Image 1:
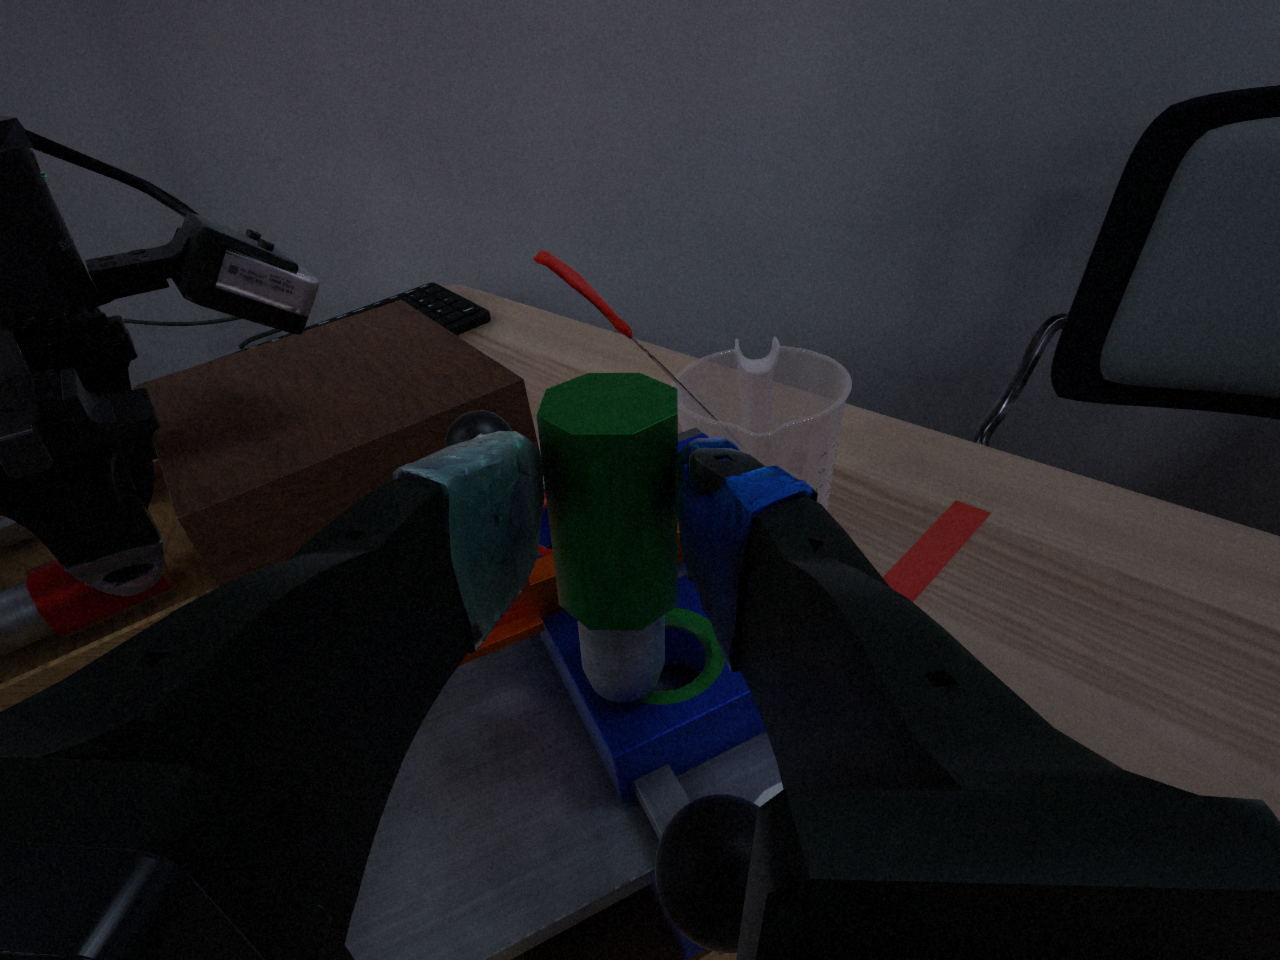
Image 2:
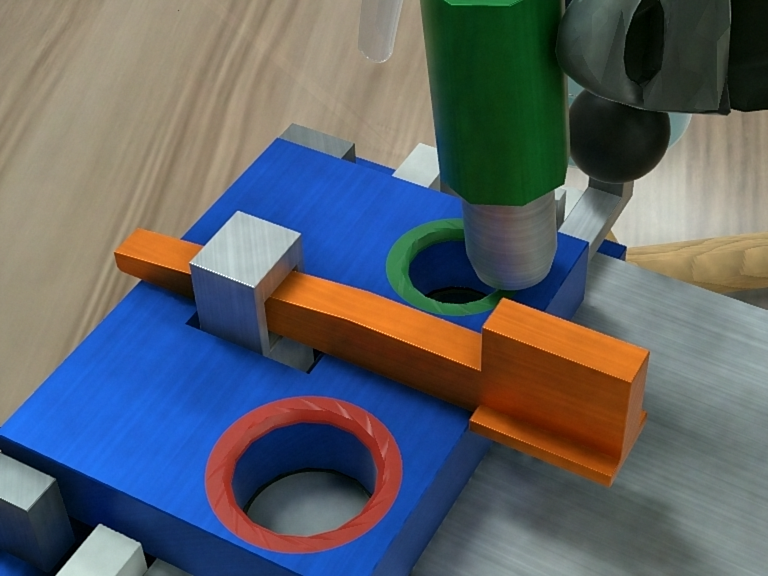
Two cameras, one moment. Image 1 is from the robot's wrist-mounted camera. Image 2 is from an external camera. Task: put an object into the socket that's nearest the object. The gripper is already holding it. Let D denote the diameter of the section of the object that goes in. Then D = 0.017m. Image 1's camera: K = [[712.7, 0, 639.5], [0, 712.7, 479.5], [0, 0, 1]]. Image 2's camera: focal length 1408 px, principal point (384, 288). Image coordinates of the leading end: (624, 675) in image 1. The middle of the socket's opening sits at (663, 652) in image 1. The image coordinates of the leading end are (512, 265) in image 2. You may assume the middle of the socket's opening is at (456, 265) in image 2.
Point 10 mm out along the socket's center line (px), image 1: (659, 620)
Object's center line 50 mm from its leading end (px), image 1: (612, 471)
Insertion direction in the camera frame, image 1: [0.11, 0.81, 0.57]
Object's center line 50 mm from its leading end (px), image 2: (496, 40)
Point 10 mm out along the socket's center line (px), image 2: (456, 226)
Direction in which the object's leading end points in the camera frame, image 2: [0.12, 0.73, 0.67]
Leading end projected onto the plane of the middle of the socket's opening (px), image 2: (512, 273)
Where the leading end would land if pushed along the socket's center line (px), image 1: (625, 682)
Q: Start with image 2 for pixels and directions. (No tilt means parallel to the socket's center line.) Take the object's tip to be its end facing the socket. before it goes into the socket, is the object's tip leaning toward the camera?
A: yes
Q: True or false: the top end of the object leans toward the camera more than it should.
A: False
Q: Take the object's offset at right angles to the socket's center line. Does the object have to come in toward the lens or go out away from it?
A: out
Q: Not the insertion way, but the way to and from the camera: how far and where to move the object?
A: 1.8 mm farther from the camera
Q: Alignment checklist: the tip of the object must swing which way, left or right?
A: left
